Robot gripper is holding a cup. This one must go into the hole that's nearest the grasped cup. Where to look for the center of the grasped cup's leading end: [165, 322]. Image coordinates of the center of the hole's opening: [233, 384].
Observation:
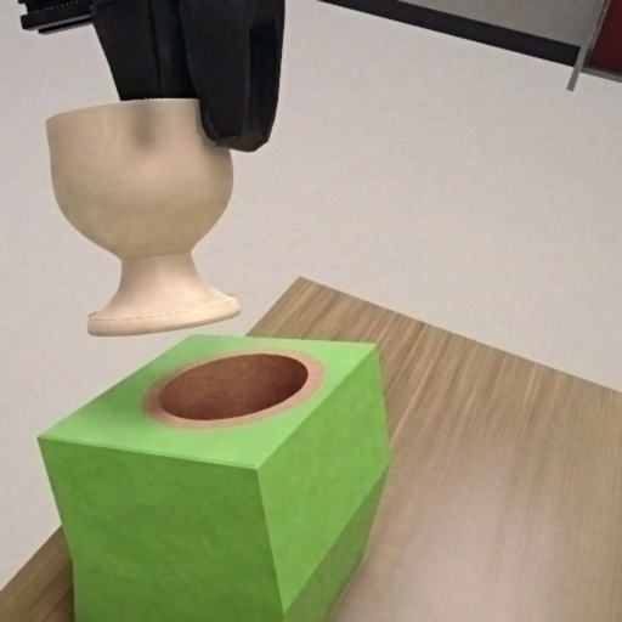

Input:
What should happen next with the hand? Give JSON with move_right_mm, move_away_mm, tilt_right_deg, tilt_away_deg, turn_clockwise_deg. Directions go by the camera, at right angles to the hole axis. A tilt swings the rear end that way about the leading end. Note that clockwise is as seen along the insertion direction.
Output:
{"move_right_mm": 15.0, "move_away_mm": -3.6, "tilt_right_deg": -4, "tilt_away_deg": -11, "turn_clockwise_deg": 0}

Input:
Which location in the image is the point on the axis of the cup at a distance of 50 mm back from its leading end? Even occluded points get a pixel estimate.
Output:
[140, 139]

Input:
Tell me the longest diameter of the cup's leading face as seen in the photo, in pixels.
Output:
155 px

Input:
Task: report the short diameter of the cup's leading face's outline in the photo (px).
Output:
18 px

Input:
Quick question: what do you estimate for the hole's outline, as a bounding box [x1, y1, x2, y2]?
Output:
[158, 354, 307, 420]

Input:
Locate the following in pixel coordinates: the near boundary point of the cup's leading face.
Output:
[165, 331]

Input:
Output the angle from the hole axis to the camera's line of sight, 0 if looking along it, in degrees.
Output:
67°

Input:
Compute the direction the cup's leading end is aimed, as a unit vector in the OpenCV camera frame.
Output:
[0.12, 0.99, 0.12]

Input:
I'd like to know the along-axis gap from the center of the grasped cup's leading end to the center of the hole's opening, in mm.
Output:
21 mm

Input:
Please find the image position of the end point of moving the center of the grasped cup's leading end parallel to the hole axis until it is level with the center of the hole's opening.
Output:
[180, 390]

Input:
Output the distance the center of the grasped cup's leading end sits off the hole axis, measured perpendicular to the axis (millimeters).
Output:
15 mm
